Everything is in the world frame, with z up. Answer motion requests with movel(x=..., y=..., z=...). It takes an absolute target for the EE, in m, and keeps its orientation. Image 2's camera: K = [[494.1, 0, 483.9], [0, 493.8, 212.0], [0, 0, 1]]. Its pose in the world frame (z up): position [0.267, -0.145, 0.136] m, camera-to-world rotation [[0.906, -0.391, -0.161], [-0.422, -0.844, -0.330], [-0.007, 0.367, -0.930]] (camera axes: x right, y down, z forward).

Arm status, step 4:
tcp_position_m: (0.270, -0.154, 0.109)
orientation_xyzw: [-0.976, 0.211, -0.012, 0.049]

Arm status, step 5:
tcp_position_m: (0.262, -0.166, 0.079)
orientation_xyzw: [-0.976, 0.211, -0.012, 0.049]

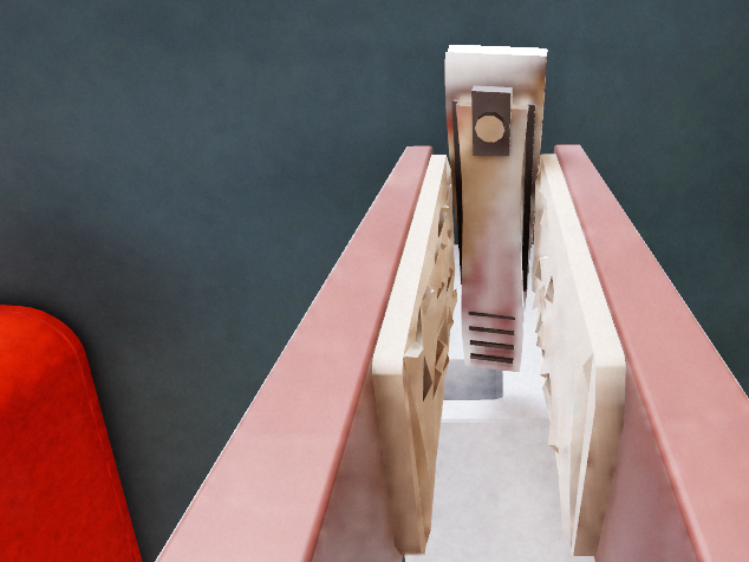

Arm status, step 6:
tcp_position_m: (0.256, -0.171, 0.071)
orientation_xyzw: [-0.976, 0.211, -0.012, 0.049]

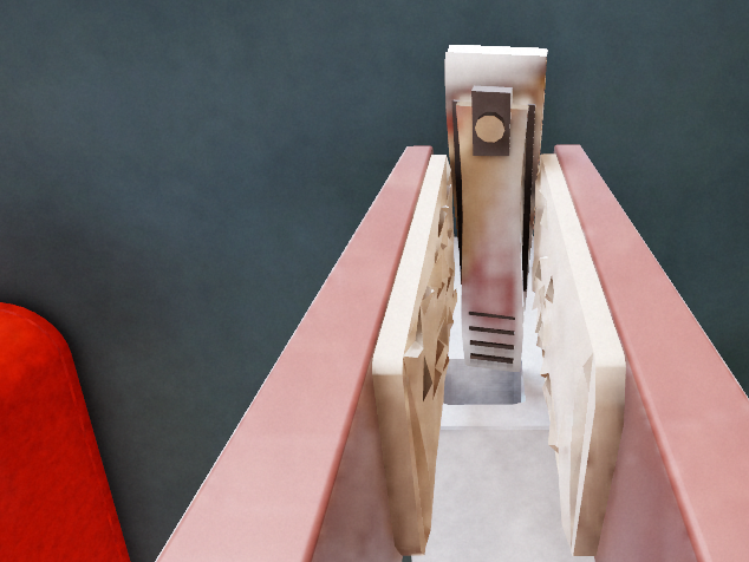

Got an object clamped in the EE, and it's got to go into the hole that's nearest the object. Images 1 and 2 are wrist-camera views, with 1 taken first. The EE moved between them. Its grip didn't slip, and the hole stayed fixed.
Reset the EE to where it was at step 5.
movel(x=0.262, y=-0.166, z=0.079)
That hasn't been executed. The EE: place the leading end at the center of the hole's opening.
movel(x=0.252, y=-0.174, z=0.071)
